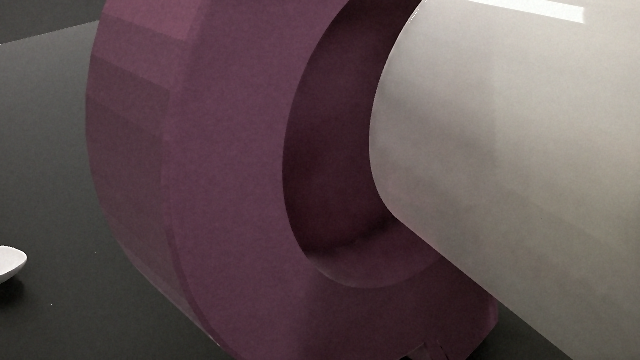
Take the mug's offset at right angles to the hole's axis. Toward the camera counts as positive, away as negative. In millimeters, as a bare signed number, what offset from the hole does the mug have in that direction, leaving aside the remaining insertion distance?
-12
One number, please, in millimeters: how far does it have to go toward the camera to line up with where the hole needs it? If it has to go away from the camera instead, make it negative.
+12 mm
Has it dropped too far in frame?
No
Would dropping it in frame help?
Yes
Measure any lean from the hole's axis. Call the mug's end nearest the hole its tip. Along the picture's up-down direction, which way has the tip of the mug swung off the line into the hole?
Upward
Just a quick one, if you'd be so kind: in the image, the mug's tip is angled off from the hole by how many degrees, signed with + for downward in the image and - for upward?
-6°
